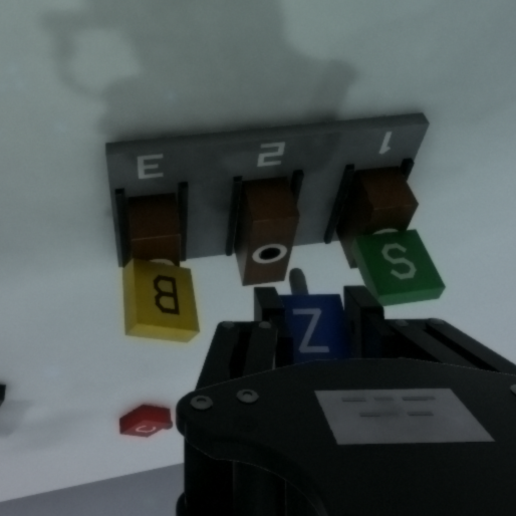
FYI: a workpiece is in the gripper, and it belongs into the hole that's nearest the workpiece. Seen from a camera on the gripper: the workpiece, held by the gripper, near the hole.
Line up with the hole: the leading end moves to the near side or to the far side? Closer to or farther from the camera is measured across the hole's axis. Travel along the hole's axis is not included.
far side
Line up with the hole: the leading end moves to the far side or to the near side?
far side
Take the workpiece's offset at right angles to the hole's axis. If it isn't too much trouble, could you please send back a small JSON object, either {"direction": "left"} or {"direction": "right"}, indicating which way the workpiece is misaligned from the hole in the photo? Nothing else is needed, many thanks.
{"direction": "right"}
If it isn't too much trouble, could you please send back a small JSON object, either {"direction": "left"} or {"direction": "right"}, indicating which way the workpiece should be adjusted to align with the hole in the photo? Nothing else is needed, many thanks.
{"direction": "left"}
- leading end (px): [295, 270]
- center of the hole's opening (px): [269, 253]
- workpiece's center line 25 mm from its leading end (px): [309, 342]
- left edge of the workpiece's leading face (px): [288, 271]
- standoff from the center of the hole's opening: 13 mm
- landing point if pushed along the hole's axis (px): [286, 239]
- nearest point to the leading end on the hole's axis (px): [278, 284]
